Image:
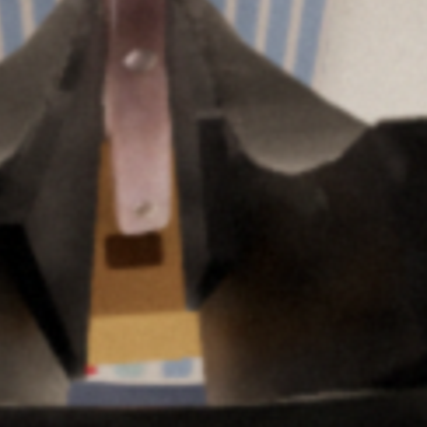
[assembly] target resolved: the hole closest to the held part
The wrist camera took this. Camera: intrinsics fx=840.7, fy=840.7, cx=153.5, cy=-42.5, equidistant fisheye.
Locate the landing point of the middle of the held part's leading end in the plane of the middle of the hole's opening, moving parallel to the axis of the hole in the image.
(142, 249)
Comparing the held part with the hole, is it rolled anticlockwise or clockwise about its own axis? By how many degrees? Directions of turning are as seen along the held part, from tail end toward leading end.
8.5° anticlockwise
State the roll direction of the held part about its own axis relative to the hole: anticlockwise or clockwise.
anticlockwise
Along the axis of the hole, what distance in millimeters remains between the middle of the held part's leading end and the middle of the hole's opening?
10.4 mm
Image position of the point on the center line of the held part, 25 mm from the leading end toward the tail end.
(139, 155)
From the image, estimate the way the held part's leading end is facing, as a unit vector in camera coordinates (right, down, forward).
[0.01, 0.79, 0.61]
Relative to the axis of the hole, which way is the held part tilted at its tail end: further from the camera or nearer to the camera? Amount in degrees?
3.9° nearer
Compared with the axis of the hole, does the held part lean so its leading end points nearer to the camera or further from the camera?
further
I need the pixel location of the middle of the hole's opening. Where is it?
(134, 250)
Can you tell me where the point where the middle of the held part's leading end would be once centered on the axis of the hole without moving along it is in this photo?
(133, 224)
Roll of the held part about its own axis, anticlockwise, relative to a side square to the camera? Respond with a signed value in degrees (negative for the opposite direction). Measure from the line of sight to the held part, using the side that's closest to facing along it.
12.1
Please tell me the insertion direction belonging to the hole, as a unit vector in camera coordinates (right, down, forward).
[0.00, 0.83, 0.56]
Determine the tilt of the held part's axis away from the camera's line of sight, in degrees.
34.3
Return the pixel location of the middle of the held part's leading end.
(141, 223)
